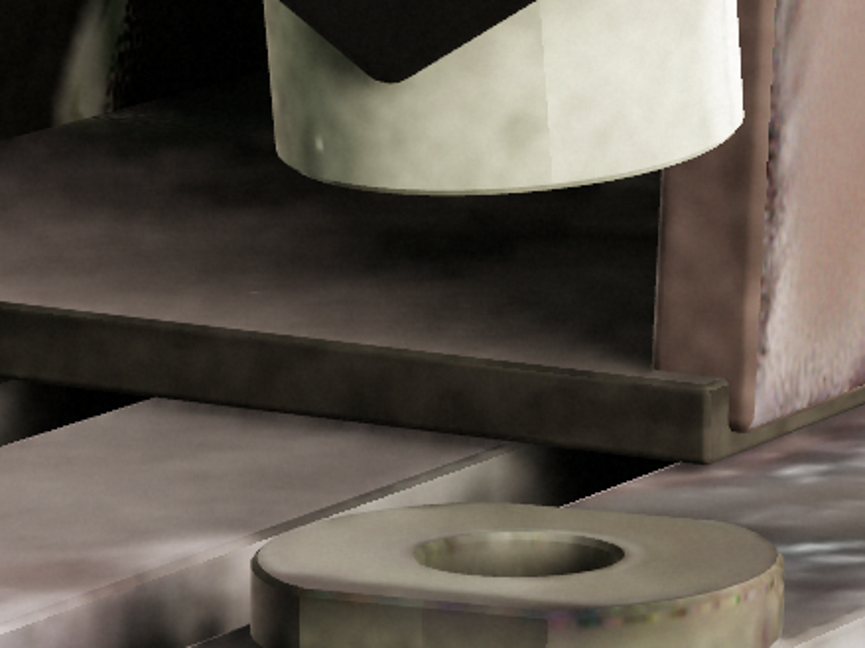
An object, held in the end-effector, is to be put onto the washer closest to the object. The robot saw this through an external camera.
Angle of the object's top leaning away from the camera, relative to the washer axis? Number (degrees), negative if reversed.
-4.8
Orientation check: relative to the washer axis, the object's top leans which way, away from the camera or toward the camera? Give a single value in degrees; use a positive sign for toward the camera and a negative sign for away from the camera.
4.8
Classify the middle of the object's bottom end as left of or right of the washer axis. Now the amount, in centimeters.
0.05 cm left
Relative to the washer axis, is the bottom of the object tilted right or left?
Right
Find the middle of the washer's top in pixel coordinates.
(517, 554)
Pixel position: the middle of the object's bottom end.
(510, 136)
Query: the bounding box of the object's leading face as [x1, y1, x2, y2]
[278, 78, 743, 197]
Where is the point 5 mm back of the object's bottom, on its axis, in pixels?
(506, 79)
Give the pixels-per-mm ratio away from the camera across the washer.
2.5
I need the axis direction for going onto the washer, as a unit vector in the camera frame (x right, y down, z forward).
[0.00, 0.98, 0.20]
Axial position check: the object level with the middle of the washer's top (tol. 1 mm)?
No
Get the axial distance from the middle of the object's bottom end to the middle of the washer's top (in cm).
3.67
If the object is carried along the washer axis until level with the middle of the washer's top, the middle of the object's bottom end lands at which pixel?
(512, 554)
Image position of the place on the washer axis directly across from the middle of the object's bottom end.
(516, 136)
